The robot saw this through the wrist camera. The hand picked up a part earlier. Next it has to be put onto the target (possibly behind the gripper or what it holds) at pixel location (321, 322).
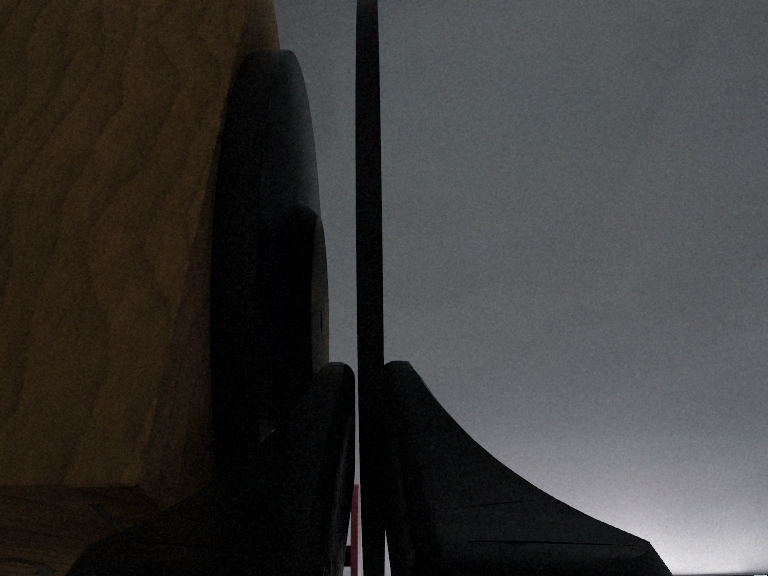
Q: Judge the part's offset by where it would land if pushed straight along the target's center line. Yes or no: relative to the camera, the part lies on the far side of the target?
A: No
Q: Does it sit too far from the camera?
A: No.
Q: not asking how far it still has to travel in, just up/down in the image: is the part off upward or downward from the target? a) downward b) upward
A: b
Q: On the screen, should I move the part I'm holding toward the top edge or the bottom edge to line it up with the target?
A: bottom
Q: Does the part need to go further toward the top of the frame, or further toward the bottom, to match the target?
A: Further toward the bottom
